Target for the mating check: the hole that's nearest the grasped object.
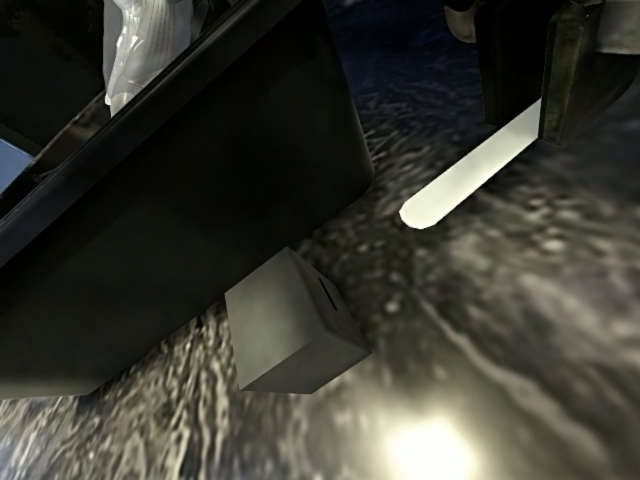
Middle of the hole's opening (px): (327, 293)
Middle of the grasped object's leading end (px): (406, 223)
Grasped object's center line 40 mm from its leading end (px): (507, 138)
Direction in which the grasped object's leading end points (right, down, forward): [-0.76, 0.65, 0.03]
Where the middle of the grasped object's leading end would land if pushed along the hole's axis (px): (321, 284)
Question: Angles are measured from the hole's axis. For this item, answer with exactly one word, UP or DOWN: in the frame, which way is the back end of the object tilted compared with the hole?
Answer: UP
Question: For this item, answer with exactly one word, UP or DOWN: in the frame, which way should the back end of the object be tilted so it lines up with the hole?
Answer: DOWN
